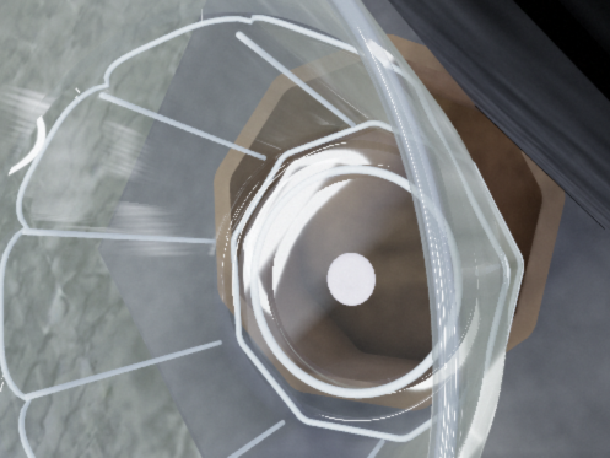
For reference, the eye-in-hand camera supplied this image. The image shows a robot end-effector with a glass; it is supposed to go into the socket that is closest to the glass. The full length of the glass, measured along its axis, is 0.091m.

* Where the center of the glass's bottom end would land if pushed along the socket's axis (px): (376, 276)
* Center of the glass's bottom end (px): (365, 277)
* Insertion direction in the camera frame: [0.33, 0.15, 0.93]
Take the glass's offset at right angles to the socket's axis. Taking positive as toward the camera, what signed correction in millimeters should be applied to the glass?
-2.7 mm
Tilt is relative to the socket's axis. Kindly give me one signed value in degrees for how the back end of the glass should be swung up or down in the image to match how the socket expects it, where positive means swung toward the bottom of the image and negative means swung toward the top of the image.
-2.3°
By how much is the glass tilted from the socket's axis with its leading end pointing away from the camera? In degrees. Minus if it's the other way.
-1.2
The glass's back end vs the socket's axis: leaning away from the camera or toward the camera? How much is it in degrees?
Away, 1.2 degrees
